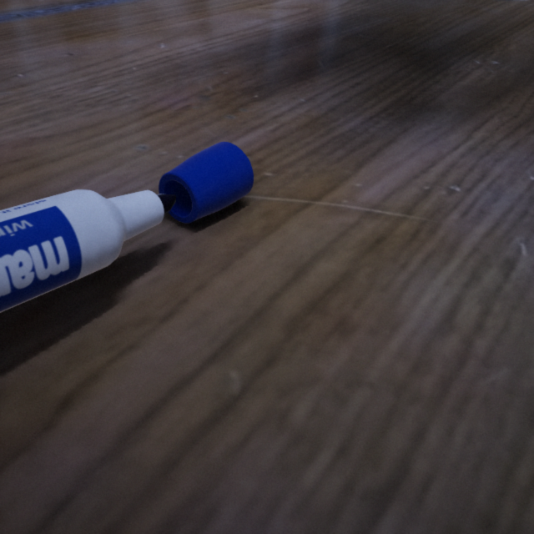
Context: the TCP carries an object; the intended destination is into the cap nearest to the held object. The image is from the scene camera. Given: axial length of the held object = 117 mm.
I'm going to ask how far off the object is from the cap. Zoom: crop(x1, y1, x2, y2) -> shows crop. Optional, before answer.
crop(30, 80, 270, 320)
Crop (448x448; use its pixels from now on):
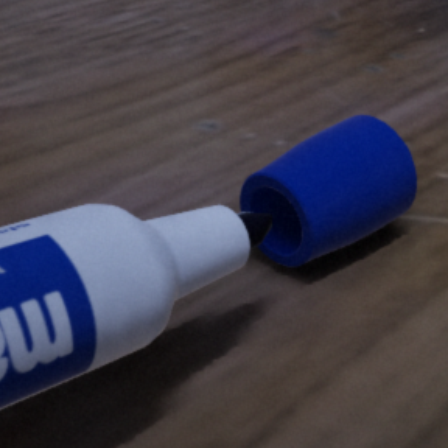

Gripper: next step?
Swing the object's tail end 6 deg down in the image and 5 deg away from the camera, pivoting on its leading end. Move the object 8.3 mm away from the camera. Then slide it straight in.

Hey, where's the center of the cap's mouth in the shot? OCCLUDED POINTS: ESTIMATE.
(274, 221)

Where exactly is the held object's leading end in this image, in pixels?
(271, 224)

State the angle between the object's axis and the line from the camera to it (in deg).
49 deg

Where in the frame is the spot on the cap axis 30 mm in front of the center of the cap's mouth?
(112, 308)

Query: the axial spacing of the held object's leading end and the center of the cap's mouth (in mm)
7.0 mm

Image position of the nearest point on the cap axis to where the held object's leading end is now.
(240, 239)

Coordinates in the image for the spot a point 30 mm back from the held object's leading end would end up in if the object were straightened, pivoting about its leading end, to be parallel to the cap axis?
(94, 319)

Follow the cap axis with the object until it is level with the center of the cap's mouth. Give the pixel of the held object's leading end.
(306, 205)
